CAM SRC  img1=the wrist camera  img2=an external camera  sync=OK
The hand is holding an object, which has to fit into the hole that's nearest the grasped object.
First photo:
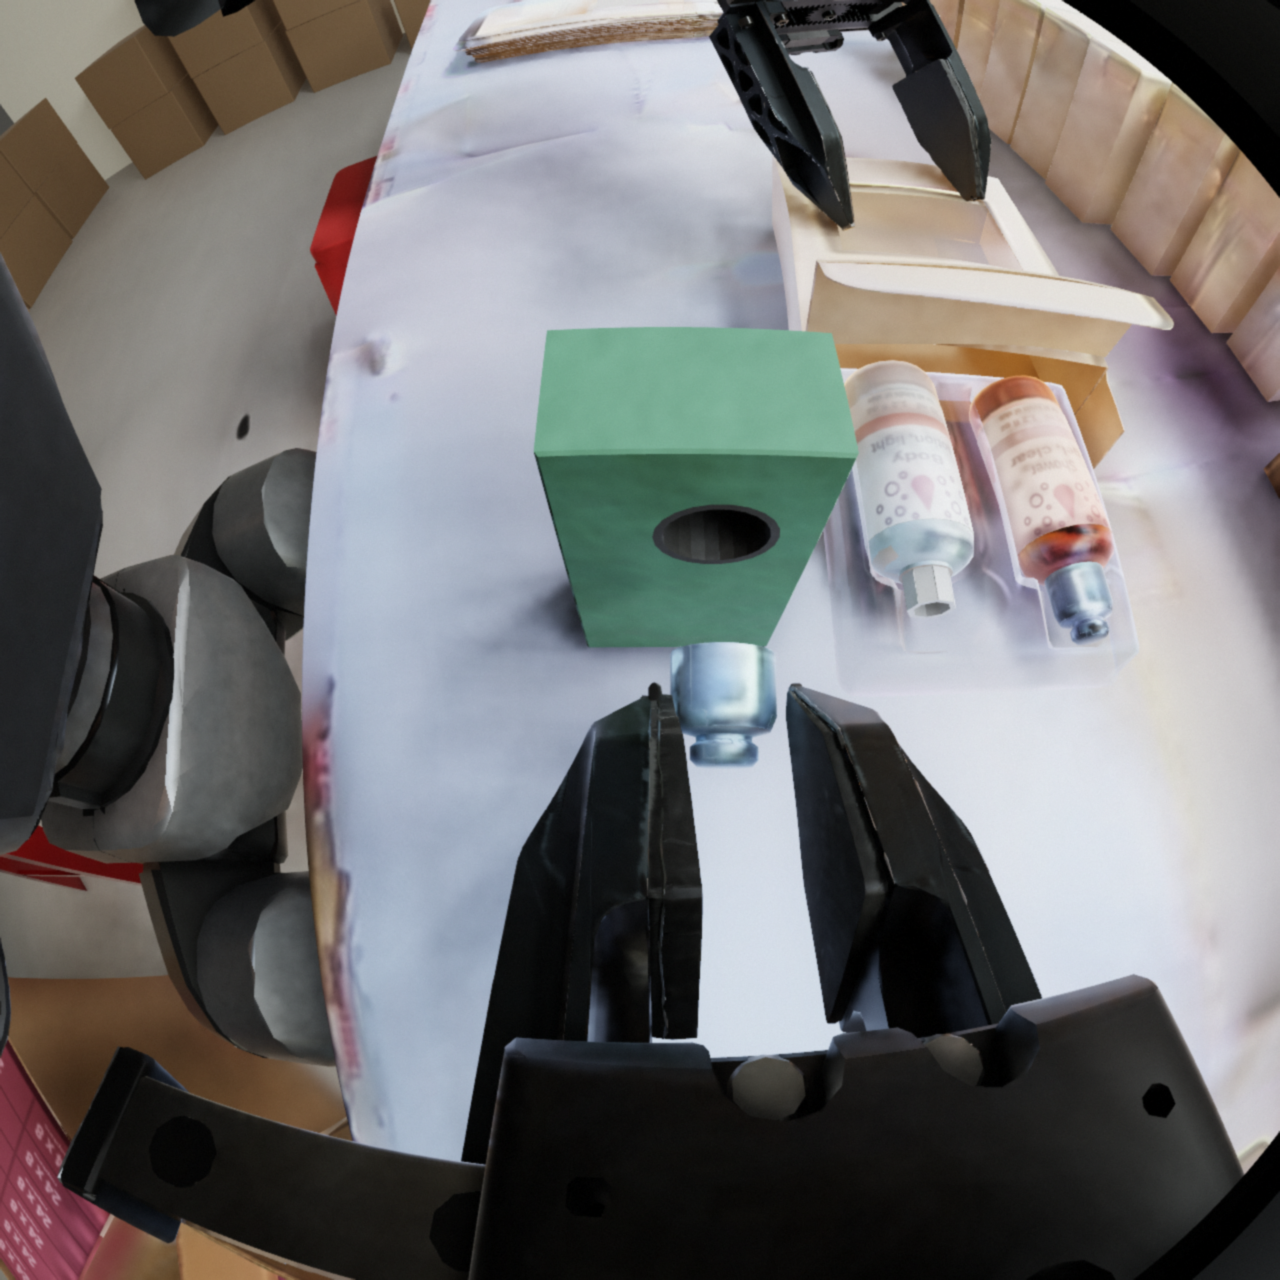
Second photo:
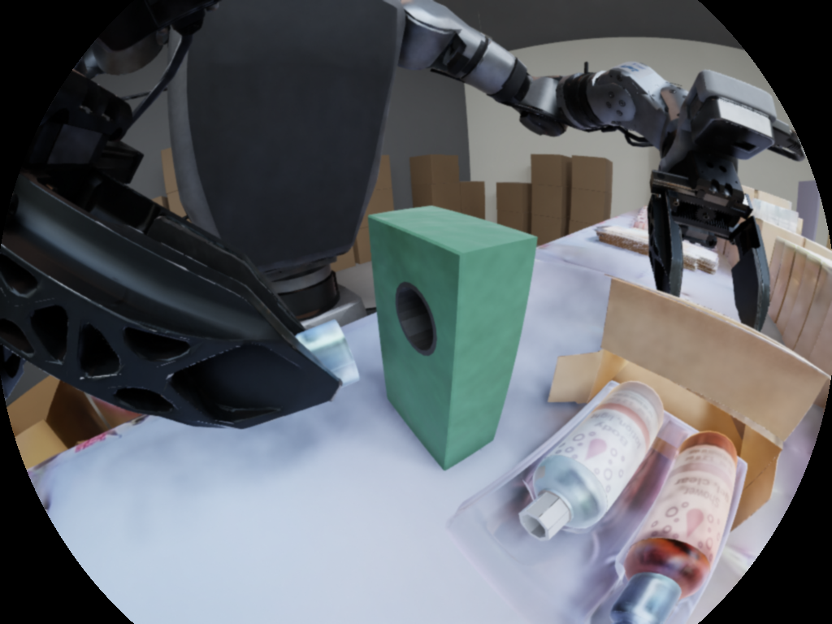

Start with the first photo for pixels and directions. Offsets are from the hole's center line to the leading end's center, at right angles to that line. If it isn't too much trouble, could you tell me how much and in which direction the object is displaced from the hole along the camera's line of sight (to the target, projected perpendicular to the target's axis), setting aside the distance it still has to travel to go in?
1.8 mm away from the camera

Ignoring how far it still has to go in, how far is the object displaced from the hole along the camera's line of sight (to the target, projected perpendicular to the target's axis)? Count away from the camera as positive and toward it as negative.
+1.8 mm

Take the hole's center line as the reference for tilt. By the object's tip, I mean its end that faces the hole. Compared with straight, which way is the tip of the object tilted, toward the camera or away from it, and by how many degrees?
Toward the camera, 3.9°

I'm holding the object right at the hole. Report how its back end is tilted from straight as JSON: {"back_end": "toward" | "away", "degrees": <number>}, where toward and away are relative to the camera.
{"back_end": "away", "degrees": 3.9}
